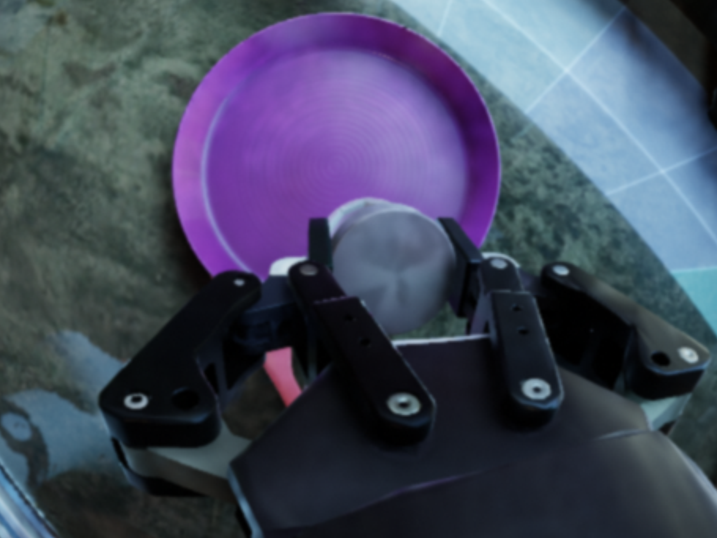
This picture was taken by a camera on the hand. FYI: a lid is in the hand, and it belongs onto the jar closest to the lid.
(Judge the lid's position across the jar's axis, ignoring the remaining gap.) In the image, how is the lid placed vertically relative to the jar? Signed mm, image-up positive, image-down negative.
-6.1 mm

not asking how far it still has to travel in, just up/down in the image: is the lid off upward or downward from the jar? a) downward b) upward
a

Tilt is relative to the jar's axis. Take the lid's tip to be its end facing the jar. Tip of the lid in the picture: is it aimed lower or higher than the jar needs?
higher

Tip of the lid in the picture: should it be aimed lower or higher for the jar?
lower

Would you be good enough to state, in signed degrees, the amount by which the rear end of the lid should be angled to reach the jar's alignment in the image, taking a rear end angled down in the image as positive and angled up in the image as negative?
-16.9°

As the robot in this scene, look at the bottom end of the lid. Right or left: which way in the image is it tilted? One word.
left

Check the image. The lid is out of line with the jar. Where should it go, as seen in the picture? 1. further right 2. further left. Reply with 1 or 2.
2
